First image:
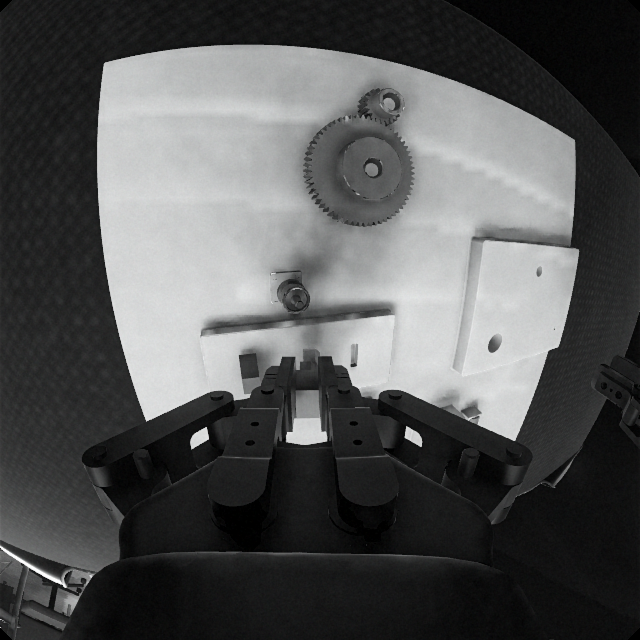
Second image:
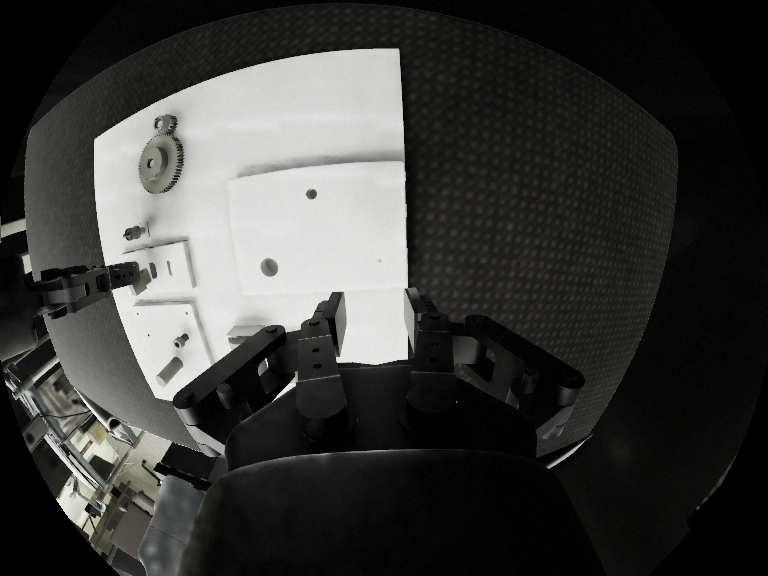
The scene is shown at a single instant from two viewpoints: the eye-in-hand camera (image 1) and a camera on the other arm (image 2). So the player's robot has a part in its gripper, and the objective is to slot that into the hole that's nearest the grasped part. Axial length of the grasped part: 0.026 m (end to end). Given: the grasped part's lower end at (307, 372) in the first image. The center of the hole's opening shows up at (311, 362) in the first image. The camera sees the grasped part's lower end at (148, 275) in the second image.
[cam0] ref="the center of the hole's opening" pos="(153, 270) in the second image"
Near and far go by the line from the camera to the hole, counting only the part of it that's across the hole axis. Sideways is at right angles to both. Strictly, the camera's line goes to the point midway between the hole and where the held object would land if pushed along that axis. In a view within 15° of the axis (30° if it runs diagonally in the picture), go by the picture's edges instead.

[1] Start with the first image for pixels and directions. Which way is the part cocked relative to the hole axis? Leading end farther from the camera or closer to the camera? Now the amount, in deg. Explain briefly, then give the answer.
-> Leading end at (307, 372)
20 mm back along its center line: (307, 396)
If it were straight, that would be at (316, 391)
The difference has a component of 1.6 px farther from the camera
At about 1.5 px/mm, that's 1.6 / 1.5 = 1.1 mm
Its tail end leans asin(1.1 / 20) = 3° that way, so its leading end points closer to the camera
Final answer: 3° closer

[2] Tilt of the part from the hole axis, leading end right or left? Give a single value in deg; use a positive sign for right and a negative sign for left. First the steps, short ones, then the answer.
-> Leading end at (307, 372)
20 mm back along its center line: (307, 396)
If it were straight, that would be at (316, 391)
The difference has a component of 10.7 px left
At about 1.9 px/mm, that's 10.7 / 1.9 = 5.6 mm
Its tail end leans asin(5.6 / 20) = 16° that way, so its leading end points right
Final answer: +16

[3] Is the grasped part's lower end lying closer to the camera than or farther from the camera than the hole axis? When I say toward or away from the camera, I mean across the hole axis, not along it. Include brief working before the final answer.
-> The first image: leading end at (307, 372), hole at (311, 362)
The second image: leading end at (148, 275), hole at (153, 270)
Let g be the gap along the axis, d the offset away from the first image's camera, and s the offset to the right in the first image
s ≈ -5.0 mm
In the first image it looks 4.3 mm out along the axis: 0.53 g + 0.85 d + 0.02 s = 4.3
In the second image it looks 7.8 mm out along the axis: 0.74 g - 0.13 d - 0.66 s = 7.8
Solving: g = 6.3 mm, d = 1.2 mm
Final answer: farther

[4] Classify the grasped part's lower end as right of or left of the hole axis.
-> left

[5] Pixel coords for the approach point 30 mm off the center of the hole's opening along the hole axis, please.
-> (326, 389)

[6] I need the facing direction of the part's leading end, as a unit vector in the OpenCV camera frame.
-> [-0.03, -0.50, 0.86]

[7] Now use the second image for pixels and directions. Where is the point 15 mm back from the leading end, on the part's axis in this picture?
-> (138, 281)

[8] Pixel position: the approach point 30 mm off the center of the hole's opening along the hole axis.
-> (135, 279)

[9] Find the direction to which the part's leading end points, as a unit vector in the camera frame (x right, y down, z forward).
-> [0.19, -0.48, 0.86]

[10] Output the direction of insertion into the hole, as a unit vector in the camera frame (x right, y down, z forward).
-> [-0.05, -0.34, 0.94]

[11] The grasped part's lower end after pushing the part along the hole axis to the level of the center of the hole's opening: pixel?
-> (151, 273)

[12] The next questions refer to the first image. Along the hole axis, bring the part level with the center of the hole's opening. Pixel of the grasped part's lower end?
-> (305, 367)
